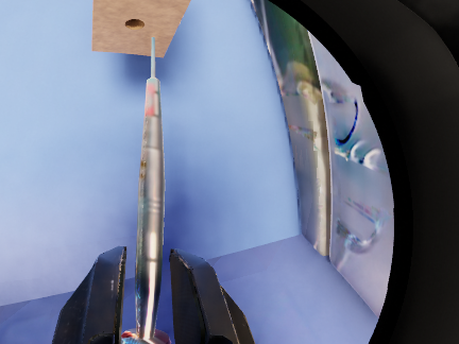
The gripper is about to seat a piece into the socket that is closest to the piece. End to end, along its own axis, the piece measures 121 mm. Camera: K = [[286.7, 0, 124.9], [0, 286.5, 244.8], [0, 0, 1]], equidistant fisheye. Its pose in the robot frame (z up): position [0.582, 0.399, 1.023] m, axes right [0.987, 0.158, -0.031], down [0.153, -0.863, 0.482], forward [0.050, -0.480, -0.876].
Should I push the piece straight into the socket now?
No. Swing the piece's tail end 5° towards the camera, pivoting on its leading end. Shift the piece 6.9 mm left and 7.5 mm towards the camera. Then guide it straight in.
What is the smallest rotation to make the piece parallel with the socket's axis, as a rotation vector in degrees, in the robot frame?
[-5, -1, -1]
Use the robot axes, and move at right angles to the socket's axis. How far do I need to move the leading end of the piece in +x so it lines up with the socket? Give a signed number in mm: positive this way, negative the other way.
-7.4
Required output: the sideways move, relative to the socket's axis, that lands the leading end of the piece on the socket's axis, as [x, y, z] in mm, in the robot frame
[-7.4, 2.0, 6.6]
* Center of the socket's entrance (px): x=134, y=24
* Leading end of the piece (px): x=153, y=37
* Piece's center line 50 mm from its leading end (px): x=152, y=161
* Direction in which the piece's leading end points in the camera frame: [0.02, -0.99, -0.17]
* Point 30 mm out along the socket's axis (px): x=132, y=92
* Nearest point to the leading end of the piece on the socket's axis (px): x=134, y=25
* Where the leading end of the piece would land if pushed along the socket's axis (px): x=153, y=36
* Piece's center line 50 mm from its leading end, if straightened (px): x=151, y=158
